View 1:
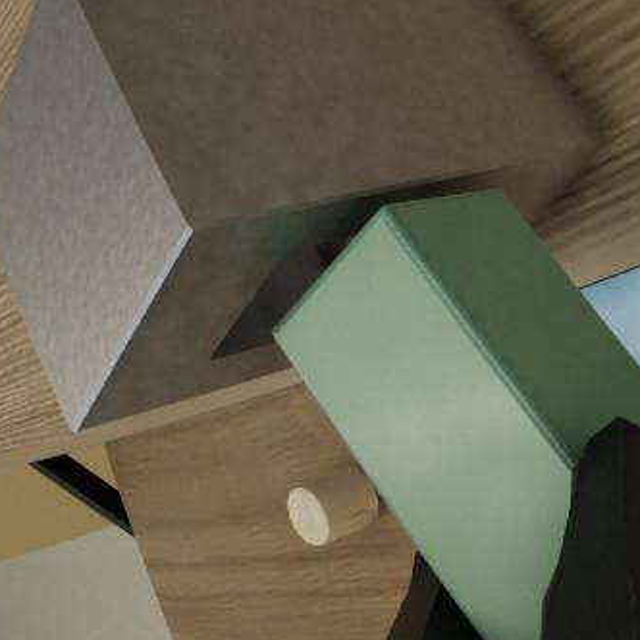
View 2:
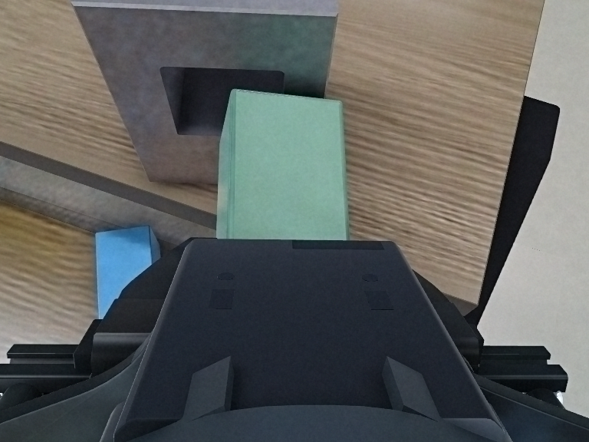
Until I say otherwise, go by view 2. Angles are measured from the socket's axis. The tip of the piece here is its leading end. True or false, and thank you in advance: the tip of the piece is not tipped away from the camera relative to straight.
True

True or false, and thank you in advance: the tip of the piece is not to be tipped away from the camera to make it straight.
False

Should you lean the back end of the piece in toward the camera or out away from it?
toward

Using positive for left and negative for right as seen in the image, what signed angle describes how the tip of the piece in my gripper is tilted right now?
2°

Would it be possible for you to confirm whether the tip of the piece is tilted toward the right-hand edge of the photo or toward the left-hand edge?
It is tilted toward the left-hand edge.

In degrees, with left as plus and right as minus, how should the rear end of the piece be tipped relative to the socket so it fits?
+2°

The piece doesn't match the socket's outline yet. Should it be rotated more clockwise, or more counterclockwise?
It should be rotated more counterclockwise.

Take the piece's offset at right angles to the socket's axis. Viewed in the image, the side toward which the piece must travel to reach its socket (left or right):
Left

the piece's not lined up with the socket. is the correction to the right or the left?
to the left

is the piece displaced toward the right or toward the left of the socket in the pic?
toward the right

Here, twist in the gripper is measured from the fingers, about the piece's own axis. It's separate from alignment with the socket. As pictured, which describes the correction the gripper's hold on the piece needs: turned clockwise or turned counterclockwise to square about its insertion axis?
It needs to be turned counterclockwise.

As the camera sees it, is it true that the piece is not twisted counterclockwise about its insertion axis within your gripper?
Yes
